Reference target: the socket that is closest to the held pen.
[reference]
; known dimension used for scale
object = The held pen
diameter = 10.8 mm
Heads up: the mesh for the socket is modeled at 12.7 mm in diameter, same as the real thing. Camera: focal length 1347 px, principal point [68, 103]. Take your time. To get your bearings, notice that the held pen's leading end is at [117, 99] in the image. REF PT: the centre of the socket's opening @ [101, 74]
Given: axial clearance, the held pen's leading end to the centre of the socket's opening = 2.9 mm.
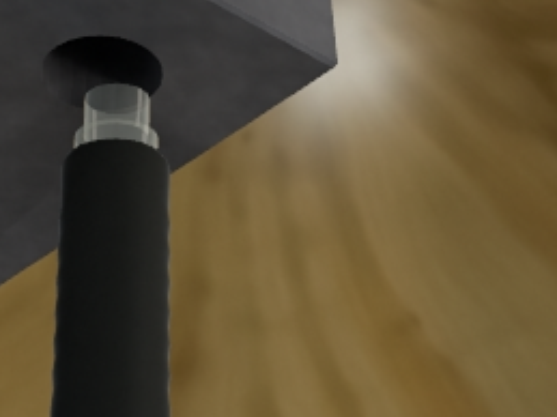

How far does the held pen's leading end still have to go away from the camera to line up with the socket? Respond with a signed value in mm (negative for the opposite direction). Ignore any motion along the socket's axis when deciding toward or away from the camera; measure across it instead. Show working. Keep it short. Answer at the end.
Leading end at [117, 99], socket at [101, 74]
Gap along the axis ≈ 2.9 mm
Pushed straight in, it lands at [117, 76]
Its miss has a component of 2.0 px away from the camera
Scale that way ≈ 5.88 px/mm
Offset = 2.0 / 5.88 = 0.3 mm
Answer: -0.3
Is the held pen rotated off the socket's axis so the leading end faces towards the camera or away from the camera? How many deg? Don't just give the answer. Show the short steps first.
If it were straight, the held pen would be seen about 54° from end-on
It's seen about 62° from end-on
Its tail end leans 62 - 54 = 8° away from the camera, so its leading end points towards the camera
Answer: 8° towards
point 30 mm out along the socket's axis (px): [93, 338]
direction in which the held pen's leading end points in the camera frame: [0.04, -0.88, 0.47]
